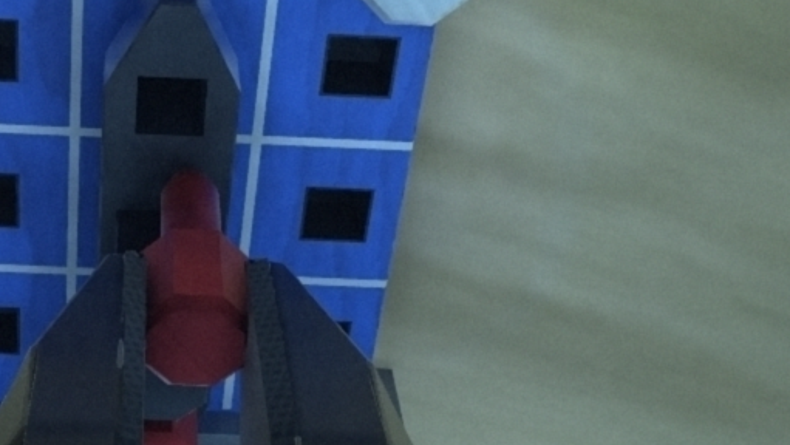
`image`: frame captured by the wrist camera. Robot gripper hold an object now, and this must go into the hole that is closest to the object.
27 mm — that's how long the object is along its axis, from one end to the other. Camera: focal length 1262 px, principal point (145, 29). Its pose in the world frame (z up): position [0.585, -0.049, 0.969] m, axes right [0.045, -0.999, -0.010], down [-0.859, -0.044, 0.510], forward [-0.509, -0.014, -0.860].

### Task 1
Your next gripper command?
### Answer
Swing the object's back end 3.1 degrees to the far side, pivoting on its leading end. Move the object 1.8 mm left and 9.3 mm to the near side. Then push it straight in.
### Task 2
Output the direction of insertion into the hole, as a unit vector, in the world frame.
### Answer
[0.00, 0.00, -1.00]
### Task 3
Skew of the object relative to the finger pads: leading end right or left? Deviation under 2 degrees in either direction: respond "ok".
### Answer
ok
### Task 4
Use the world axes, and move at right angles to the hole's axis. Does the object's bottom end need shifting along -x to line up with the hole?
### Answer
no
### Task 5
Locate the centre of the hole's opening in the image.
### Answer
(170, 106)
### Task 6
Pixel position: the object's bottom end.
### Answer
(189, 183)
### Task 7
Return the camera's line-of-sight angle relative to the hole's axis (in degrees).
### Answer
34.1
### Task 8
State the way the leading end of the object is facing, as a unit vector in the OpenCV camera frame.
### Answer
[0.01, -0.46, 0.89]
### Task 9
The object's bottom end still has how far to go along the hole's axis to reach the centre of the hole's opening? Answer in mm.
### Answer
1.5 mm
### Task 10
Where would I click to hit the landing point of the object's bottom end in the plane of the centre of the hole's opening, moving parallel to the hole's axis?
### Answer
(189, 174)
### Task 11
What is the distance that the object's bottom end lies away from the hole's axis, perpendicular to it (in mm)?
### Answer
9.5
